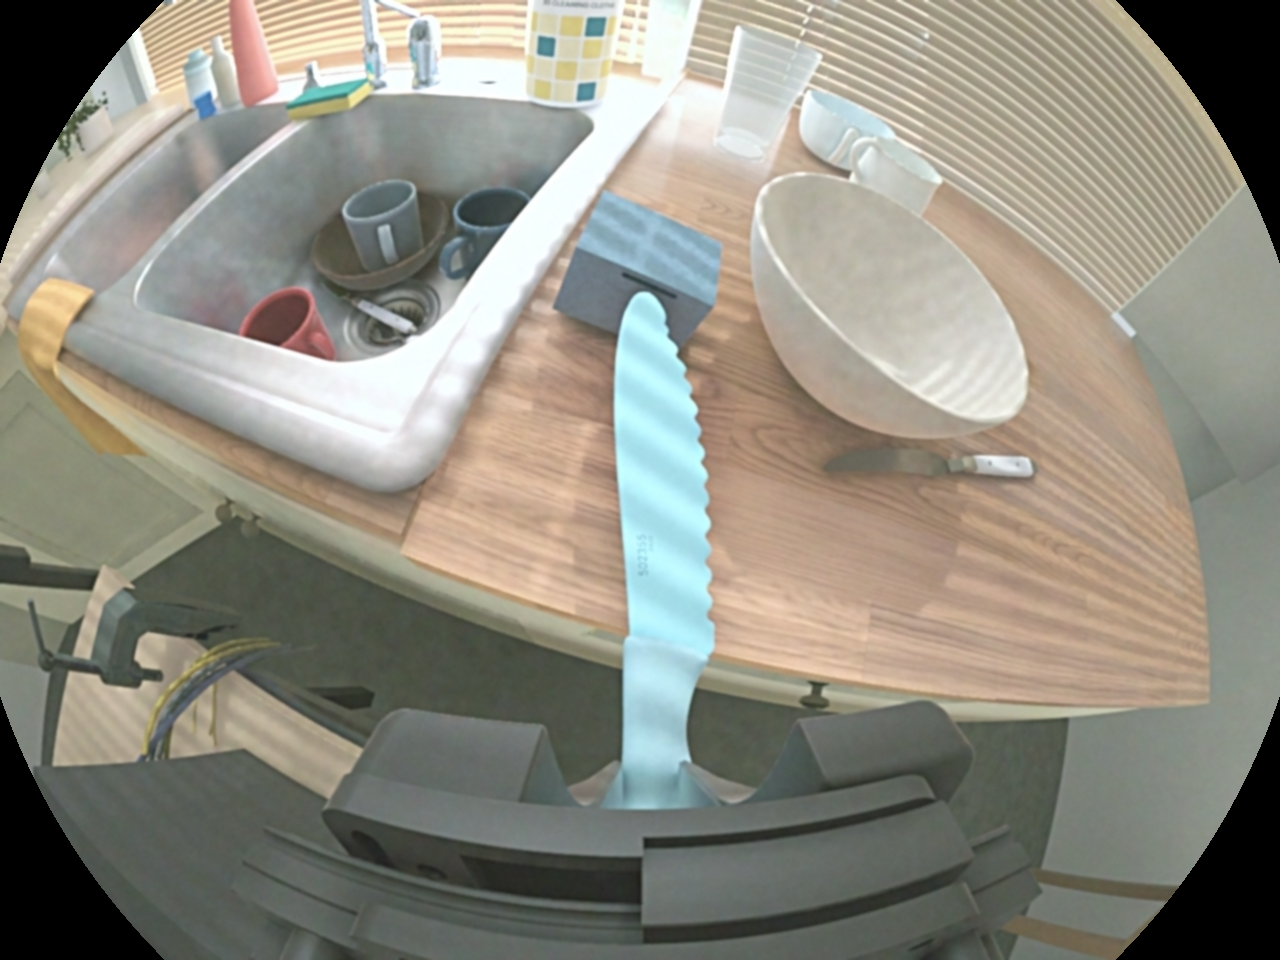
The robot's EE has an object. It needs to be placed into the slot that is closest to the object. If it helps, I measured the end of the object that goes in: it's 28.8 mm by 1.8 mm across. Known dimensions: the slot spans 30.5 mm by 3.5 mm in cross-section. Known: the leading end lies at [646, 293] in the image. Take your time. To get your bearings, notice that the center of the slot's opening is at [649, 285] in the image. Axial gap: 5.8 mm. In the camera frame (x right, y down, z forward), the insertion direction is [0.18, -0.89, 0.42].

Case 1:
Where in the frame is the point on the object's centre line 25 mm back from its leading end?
[647, 332]
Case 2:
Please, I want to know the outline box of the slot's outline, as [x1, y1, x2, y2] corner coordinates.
[621, 272, 677, 298]
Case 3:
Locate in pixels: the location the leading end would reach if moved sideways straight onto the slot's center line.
[647, 293]
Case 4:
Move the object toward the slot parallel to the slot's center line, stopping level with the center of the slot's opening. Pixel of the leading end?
[648, 285]
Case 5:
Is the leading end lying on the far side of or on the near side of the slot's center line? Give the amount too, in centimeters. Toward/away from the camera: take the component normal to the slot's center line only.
0.02 cm to the far side
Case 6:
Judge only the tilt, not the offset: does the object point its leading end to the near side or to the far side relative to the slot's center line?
Near side
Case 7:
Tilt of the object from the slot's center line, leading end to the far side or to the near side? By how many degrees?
2° to the near side
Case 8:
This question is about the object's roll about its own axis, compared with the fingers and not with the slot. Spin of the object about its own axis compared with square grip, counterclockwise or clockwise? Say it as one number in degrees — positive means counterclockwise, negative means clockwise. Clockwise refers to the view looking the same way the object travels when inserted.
-22
